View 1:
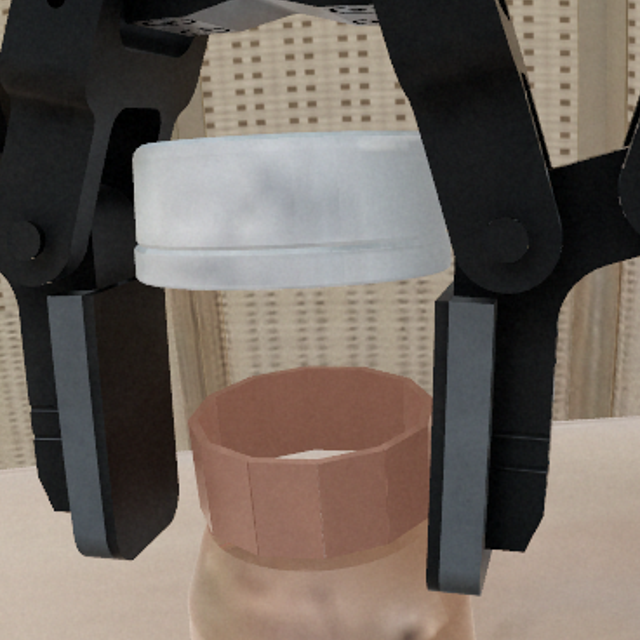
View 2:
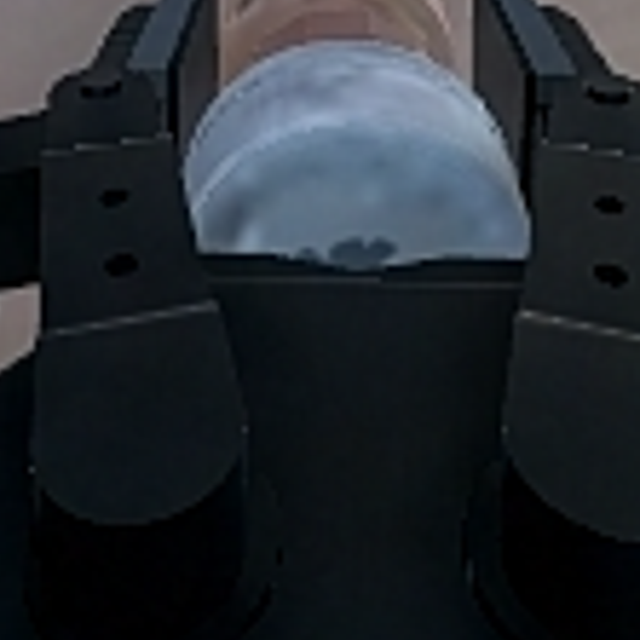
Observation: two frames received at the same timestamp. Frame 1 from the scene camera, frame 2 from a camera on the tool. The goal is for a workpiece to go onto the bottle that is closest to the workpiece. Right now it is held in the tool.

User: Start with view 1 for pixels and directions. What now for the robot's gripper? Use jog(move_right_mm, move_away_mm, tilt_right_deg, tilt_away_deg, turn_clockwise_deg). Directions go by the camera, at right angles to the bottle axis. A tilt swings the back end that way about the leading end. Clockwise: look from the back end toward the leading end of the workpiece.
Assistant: jog(1.0, 3.0, -2, -8, 0)
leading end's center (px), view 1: [293, 267]
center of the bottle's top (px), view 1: [311, 408]
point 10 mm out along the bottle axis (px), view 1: [306, 341]
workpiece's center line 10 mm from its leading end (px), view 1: [290, 191]
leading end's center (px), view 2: [347, 194]
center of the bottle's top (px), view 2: [342, 150]
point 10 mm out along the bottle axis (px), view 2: [344, 180]
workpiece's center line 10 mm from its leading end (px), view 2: [350, 246]
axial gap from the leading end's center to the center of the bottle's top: 21.5 mm
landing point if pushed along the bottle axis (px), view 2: [342, 128]
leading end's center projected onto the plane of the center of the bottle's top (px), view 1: [304, 417]
